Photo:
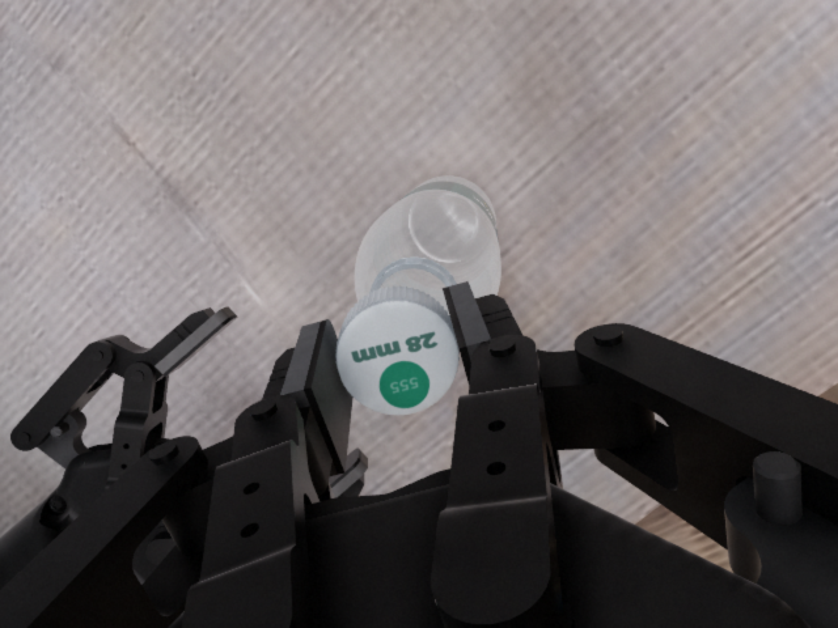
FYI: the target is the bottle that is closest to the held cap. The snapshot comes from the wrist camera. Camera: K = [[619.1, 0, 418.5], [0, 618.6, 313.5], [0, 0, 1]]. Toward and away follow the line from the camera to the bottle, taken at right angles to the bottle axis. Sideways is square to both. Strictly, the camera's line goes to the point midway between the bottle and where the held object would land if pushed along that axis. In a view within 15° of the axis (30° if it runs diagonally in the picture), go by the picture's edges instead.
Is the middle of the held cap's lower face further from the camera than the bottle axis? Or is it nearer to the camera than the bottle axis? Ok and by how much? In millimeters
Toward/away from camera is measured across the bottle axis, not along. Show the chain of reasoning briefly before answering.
Leading end at (398,342), bottle at (409,316)
Gap along the axis ≈ 34.2 mm
Pushed straight on, it lands at (413,311)
Its miss has a component of 6.4 px nearer to the camera
Scale that way ≈ 3.03 px/mm
Offset = 6.4 / 3.03 = 2.1 mm
=> nearer, 2.1 mm

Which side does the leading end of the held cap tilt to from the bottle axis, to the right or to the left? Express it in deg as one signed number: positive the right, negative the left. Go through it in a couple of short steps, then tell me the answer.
Leading end at (398,342)
10 mm back along its center line: (397,354)
If it were straight, that would be at (392,354)
The difference has a component of 4.3 px to the right
At about 4.03 px/mm, that's 4.3 / 4.03 = 1.1 mm
Its back end leans asin(1.1 / 10) = 6° that way, so its leading end points to the left
=> -6

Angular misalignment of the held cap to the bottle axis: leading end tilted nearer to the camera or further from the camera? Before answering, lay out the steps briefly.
If it were straight, the held cap would be seen about 19° from end-on
It's seen about 17° from end-on
Its back end leans 19 - 17 = 2° nearer to the camera, so its leading end points further from the camera
=> further
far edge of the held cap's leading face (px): (374,392)
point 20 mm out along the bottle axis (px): (400,334)
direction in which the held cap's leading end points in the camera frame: [-0.01, -0.24, 0.97]
